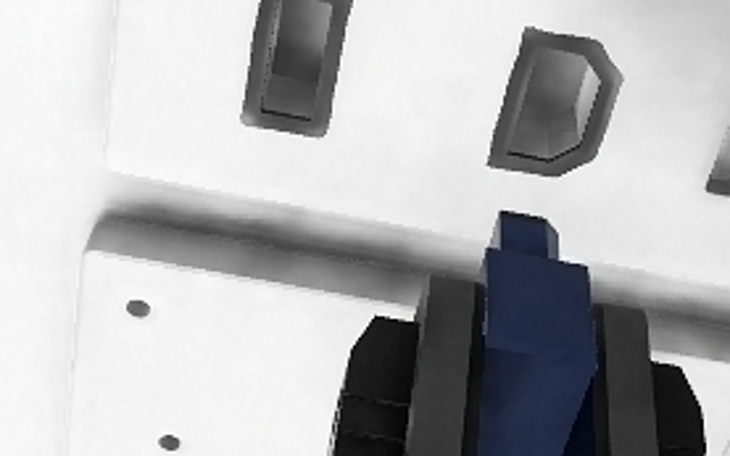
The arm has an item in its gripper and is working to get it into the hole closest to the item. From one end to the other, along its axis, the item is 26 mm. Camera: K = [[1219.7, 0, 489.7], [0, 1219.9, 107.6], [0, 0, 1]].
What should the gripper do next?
Move the item 7 mm to the right and 6 mm toward the viewer. Then push it straight in.
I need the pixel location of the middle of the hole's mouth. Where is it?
[556, 109]
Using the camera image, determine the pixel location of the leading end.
[515, 265]
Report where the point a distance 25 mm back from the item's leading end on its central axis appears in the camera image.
[517, 415]
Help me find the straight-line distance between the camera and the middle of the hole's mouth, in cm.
17.3 cm
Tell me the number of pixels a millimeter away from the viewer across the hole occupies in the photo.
6.0
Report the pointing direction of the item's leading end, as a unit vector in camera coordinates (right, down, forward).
[0.01, -0.55, 0.84]
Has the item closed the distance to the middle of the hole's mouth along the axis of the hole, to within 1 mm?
no
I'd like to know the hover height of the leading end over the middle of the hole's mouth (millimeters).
26 mm
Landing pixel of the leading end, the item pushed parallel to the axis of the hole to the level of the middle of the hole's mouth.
[511, 147]
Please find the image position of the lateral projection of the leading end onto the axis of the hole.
[566, 224]
